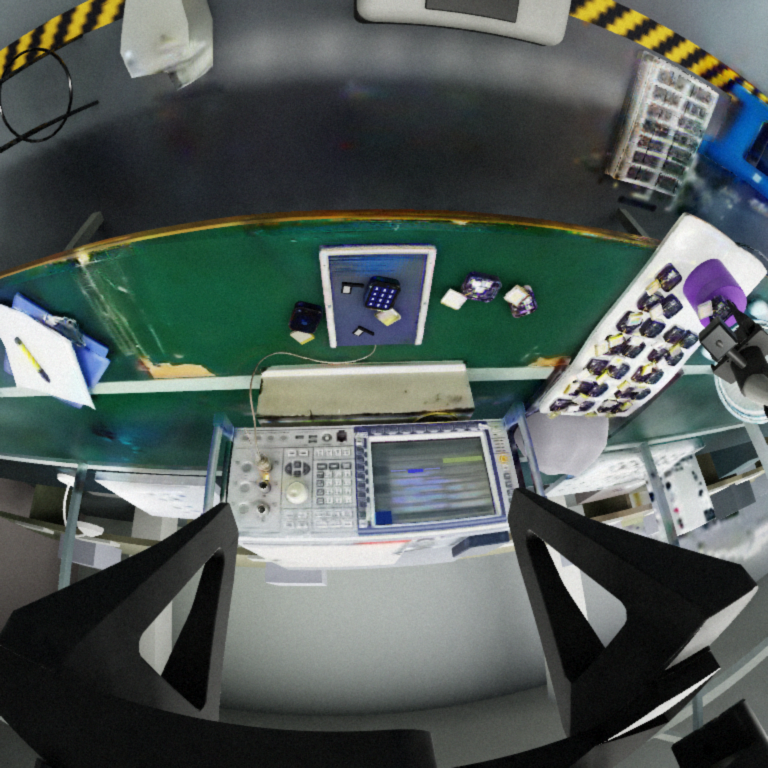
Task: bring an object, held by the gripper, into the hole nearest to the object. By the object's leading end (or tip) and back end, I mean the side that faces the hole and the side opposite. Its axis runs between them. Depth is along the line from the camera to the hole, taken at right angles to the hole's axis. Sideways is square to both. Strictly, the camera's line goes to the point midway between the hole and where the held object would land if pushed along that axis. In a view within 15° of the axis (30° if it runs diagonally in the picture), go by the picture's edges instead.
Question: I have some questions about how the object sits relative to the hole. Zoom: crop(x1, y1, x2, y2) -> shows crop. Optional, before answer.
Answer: crop(668, 250, 768, 350)
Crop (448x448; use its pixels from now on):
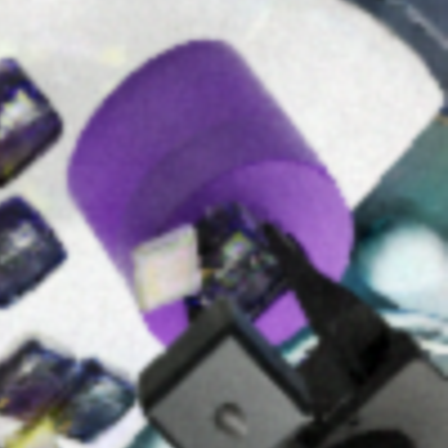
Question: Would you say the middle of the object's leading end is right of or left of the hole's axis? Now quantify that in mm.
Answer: Left, 6.4 mm
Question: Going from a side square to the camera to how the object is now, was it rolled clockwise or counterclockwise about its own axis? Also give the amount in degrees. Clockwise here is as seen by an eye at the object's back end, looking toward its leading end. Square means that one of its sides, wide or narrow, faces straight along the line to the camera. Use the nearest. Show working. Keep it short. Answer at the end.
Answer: Across its leading end, its midline runs from (187, 289) to (258, 217)
Square to the camera, that would run from (181, 283) to (263, 223)
So it's rolled about 15° counterclockwise
Final answer: Counterclockwise, 15 degrees
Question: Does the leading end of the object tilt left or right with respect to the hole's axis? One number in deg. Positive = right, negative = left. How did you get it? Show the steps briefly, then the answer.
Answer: Leading end at (222, 253)
20 mm back along its center line: (246, 293)
If it were straight, that would be at (243, 291)
The difference has a component of 1.2 px right
At about 2.59 px/mm, that's 1.2 / 2.59 = 0.5 mm
Its back end leans asin(0.5 / 20) = 1° that way, so its leading end points left
Final answer: -1
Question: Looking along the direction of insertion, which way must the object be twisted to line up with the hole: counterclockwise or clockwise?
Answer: clockwise
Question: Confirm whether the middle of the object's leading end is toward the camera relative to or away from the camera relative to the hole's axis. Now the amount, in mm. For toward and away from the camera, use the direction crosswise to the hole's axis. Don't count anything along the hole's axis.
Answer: Can't tell exactly from this view: probably between 23.0 mm toward and 13.0 mm toward. I'd look again from closer, or from another side.
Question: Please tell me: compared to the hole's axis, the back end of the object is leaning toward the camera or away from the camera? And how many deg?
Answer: Away, 5 degrees
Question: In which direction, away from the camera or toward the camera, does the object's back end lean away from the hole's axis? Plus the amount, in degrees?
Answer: Away, 5 degrees
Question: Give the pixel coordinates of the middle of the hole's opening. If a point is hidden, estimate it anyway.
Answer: (248, 266)
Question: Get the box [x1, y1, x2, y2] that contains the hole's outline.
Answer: [174, 194, 318, 334]
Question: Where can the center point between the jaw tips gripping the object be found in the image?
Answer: (233, 266)
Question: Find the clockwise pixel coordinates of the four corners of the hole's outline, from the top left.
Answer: (174, 268), (254, 194), (318, 264), (240, 334)
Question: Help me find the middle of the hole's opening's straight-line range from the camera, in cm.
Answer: 68.9 cm
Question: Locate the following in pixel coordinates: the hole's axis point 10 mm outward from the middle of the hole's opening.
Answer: (258, 285)
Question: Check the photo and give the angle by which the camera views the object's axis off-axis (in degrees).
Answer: 53 degrees
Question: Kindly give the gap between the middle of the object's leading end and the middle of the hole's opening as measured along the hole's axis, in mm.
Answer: 2.1 mm
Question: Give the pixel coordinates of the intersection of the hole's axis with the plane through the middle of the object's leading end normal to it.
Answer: (250, 270)
